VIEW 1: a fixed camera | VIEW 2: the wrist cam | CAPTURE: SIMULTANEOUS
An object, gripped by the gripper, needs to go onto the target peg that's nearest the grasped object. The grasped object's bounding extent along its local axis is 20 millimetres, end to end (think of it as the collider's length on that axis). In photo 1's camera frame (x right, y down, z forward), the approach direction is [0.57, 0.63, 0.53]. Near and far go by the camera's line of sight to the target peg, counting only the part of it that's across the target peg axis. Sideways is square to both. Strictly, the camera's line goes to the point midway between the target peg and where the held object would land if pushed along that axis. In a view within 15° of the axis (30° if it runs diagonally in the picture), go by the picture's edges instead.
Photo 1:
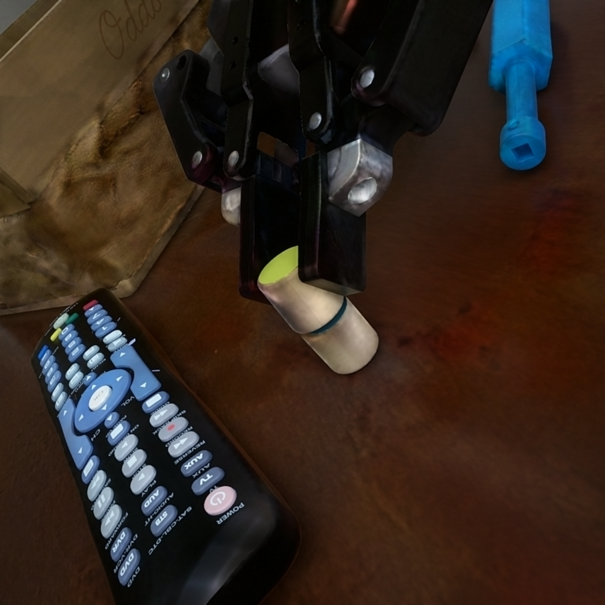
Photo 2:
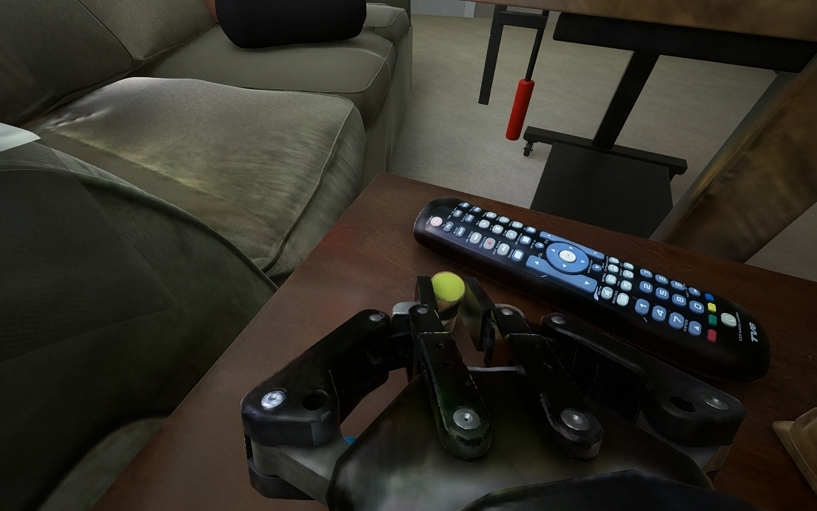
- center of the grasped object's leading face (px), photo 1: (318, 312)
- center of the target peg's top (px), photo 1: (321, 314)
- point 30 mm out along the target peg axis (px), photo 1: (262, 247)
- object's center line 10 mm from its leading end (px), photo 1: (300, 288)
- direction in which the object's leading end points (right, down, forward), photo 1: [0.55, 0.70, 0.44]
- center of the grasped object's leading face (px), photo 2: (442, 303)
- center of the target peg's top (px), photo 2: (442, 306)
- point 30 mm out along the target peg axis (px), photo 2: (449, 271)
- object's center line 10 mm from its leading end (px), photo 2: (445, 294)
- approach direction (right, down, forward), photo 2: [-0.04, 0.69, 0.72]
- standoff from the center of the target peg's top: 1.7 mm
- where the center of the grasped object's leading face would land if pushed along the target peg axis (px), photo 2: (441, 305)
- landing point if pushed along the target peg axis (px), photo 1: (321, 315)
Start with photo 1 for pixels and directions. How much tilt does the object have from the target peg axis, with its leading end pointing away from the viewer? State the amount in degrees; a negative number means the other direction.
-6
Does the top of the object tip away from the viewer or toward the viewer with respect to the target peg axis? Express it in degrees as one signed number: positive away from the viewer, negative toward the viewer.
6
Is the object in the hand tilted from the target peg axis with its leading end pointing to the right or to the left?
left
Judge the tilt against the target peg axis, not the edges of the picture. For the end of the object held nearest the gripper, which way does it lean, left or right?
right
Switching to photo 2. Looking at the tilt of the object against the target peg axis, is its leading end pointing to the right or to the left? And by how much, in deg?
3 deg left
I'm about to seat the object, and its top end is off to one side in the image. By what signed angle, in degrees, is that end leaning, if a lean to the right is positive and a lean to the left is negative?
3°
